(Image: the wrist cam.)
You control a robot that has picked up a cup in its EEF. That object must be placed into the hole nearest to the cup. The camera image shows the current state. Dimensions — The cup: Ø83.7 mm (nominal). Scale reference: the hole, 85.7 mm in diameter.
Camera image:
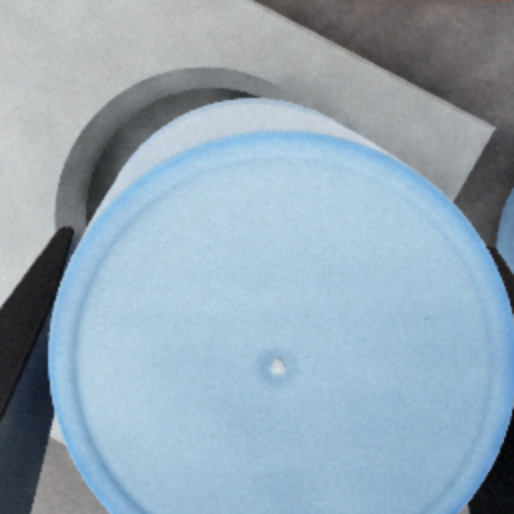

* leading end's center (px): [251, 255]
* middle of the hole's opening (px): [202, 219]
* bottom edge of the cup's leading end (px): [250, 407]
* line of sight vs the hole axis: 4°
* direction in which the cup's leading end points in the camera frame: [0.06, -0.08, 1.00]
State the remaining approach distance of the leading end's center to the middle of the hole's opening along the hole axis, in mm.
Can't tell exactly when looking along the axis: roughly 0 to 18 mm. A look from the side would help.
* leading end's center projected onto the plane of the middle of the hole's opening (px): [251, 252]
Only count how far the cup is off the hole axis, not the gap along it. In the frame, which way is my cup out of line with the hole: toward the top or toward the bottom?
bottom
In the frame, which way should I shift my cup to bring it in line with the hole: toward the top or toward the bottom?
top
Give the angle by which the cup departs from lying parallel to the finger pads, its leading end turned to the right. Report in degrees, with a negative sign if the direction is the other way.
0
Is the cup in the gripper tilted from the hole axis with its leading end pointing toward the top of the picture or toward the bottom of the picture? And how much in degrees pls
up, 2°
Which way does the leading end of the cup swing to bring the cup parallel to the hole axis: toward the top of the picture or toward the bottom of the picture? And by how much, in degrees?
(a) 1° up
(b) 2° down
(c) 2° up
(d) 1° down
b
